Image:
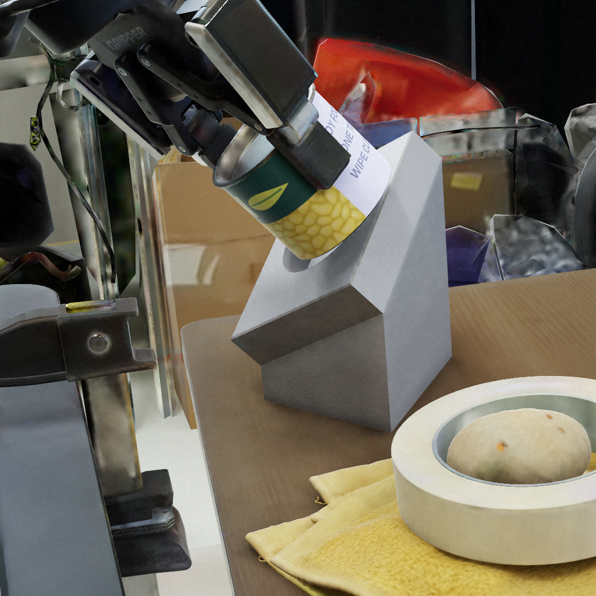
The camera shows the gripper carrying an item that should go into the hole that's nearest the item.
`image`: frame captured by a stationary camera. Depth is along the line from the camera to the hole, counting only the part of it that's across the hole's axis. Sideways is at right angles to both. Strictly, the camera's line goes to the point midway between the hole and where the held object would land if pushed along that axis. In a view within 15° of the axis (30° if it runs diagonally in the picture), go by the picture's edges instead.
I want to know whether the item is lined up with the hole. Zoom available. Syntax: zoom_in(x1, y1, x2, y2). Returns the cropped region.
zoom_in(250, 110, 540, 400)
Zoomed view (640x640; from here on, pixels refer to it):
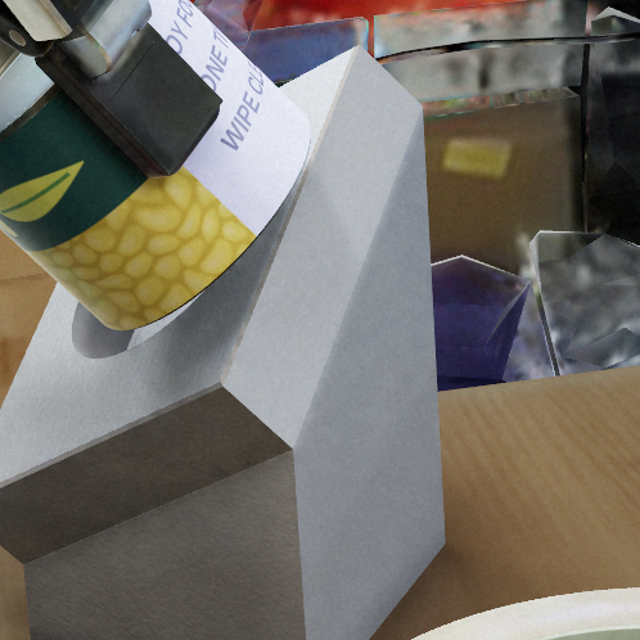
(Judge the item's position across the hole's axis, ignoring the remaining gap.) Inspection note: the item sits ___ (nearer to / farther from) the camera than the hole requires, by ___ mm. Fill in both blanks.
Nearer to, 36.3 mm
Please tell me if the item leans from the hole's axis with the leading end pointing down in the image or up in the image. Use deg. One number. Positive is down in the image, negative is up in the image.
1
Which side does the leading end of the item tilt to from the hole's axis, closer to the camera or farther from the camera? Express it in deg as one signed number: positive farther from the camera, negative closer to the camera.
-1
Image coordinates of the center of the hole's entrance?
(171, 248)
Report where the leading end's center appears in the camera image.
(204, 220)
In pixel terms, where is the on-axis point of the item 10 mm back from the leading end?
(173, 190)
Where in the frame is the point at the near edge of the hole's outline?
(209, 285)
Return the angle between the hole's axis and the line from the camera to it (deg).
69 degrees
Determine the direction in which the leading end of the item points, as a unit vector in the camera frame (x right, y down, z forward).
[0.69, 0.63, 0.37]
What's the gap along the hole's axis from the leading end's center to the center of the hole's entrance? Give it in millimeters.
13.0 mm
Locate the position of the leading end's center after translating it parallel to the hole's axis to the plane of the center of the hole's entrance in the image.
(245, 257)
